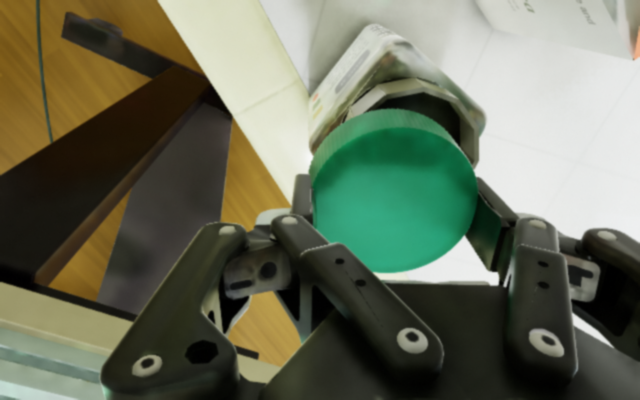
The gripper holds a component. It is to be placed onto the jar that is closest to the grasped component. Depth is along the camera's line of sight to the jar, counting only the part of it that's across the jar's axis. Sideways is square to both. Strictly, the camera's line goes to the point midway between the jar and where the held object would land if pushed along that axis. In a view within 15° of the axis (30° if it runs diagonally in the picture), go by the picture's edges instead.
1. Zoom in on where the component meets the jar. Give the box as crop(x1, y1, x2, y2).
crop(200, 0, 540, 340)
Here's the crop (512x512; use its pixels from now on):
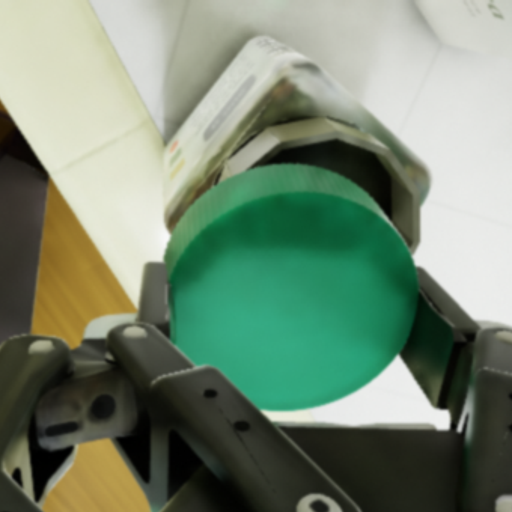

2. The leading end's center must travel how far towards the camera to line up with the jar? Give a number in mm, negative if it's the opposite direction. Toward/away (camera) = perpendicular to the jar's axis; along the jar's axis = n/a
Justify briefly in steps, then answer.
Leading end at [277, 277], jar at [317, 238]
Gap along the axis ≈ 4.7 mm
Pushed straight on, it lands at [274, 270]
Its miss has a component of 9.7 px away from the camera
Scale that way ≈ 3.08 px/mm
Offset = 9.7 / 3.08 = 3.1 mm
=> 3.1

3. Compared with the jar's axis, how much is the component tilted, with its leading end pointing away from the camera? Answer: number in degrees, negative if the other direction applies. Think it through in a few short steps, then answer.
Leading end at [277, 277]
20 mm back along its center line: [290, 313]
If it were straight, that would be at [291, 311]
The difference has a component of 1.2 px away from the camera
At about 3.33 px/mm, that's 1.2 / 3.33 = 0.4 mm
Its rear end leans asin(0.4 / 20) = 1° that way, so its leading end points towards the camera
=> -1

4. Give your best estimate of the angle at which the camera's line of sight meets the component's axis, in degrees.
29

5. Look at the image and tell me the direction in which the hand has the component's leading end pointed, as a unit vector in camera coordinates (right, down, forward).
[-0.03, -0.50, 0.87]

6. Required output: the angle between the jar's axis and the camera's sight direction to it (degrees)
27
